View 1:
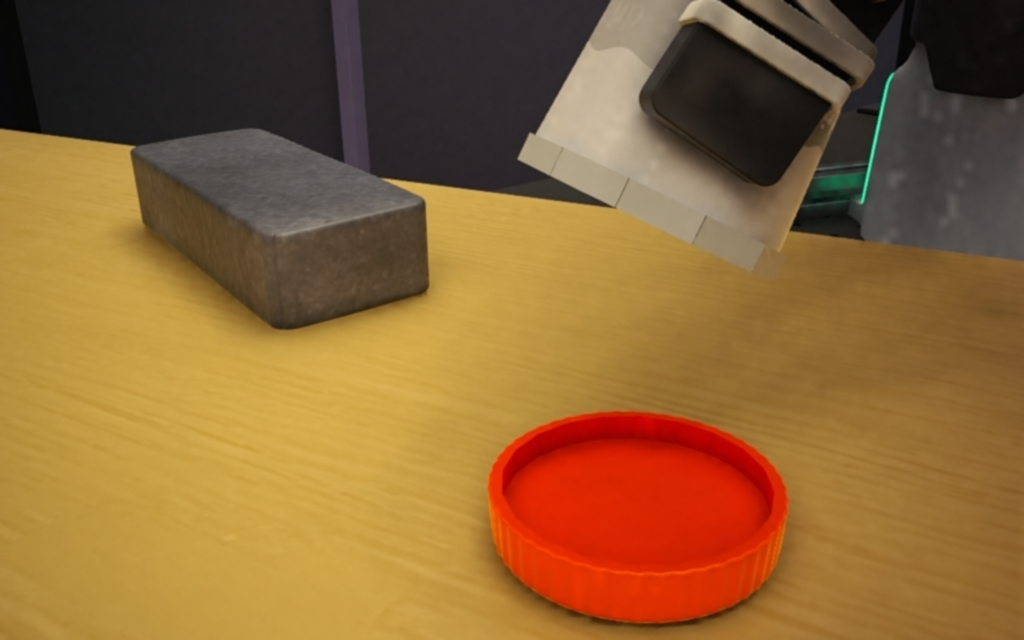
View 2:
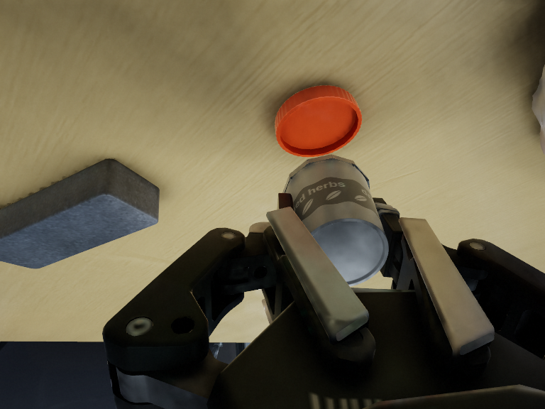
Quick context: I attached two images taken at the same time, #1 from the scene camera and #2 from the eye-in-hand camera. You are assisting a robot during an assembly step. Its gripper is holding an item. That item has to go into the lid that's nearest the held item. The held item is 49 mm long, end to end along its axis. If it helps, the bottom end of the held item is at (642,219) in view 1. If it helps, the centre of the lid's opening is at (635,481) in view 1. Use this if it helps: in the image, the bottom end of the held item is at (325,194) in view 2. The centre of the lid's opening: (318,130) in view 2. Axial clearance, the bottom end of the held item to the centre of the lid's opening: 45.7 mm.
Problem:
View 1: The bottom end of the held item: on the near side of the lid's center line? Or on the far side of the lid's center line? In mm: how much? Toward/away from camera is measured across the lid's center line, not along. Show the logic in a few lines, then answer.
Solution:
View 1: leading end at (642,219), lid at (635,481)
View 2: leading end at (325,194), lid at (318,130)
Let g be the gap along the axis, d the offset away from view 1's camera, and s the offset to the right in view 1
s ≈ -0.7 mm
In view 1 it looks 41.7 mm out along the axis: 0.85 g + 0.53 d = 41.7
In view 2 it looks 33.0 mm out along the axis: 0.76 g - 0.38 d - 0.52 s = 33.0
Solving: g = 45.7 mm, d = 5.4 mm
Answer: far side, 5.4 mm
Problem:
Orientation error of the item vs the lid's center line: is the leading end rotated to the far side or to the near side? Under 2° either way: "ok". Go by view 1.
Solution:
near side
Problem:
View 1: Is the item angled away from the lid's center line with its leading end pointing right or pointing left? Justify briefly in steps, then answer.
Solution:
Leading end at (642,219)
10 mm back along its center line: (671,162)
If it were straight, that would be at (645,158)
The difference has a component of 26.0 px right
At about 6.37 px/mm, that's 26.0 / 6.37 = 4.1 mm
Its rear end leans asin(4.1 / 10) = 24° that way, so its leading end points left
Answer: left
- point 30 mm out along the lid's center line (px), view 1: (642,322)
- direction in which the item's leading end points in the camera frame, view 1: [-0.43, 0.89, 0.17]
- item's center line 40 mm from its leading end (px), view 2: (339,241)
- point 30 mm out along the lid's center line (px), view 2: (329,170)
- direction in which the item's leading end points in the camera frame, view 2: [-0.02, -0.52, 0.85]
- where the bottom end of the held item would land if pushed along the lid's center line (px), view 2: (309,129)
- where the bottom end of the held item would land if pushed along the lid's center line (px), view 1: (632,463)
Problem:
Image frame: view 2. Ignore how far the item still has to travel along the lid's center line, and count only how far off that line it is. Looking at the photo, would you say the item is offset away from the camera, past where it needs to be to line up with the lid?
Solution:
No
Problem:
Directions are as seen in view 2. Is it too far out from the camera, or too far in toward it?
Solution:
Too far in toward the camera, 2.8 mm.
